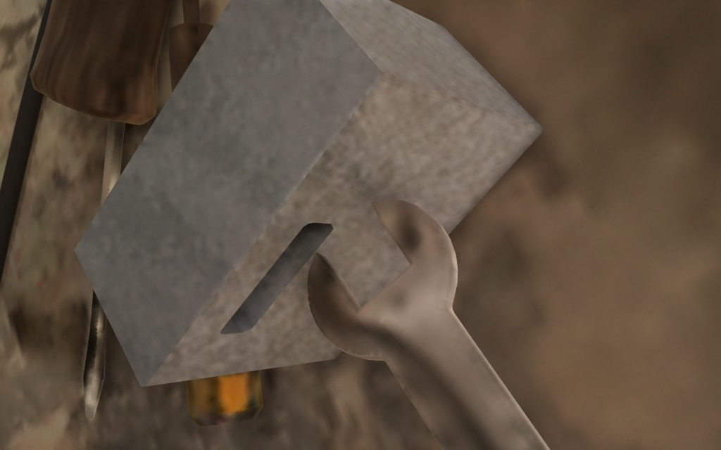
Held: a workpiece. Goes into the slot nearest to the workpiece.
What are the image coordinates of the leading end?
(348, 230)
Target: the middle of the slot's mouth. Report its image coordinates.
(276, 280)
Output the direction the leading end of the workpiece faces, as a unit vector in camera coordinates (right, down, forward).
[-0.50, -0.69, 0.52]
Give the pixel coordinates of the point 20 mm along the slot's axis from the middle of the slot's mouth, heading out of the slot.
(326, 359)
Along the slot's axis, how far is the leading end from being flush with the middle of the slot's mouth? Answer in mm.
2.9 mm
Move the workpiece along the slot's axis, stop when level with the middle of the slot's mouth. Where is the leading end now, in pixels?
(340, 220)
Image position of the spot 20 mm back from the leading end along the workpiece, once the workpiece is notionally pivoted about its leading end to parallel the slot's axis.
(405, 308)
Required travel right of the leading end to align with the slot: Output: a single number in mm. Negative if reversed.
-17.4
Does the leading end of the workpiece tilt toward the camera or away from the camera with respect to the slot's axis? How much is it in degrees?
4 degrees away
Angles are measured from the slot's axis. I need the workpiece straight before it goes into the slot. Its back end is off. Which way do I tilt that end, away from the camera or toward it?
Away from the camera.
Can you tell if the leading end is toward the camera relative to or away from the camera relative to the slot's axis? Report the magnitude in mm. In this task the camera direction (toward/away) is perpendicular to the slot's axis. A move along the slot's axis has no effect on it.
6.0 mm toward
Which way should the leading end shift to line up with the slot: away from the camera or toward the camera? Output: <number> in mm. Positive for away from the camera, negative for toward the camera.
6.0
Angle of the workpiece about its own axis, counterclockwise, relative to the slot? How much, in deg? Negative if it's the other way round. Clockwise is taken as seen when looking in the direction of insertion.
-16
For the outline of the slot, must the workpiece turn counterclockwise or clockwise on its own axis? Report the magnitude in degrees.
16 degrees counterclockwise
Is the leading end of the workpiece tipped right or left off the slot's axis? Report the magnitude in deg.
1 degree right
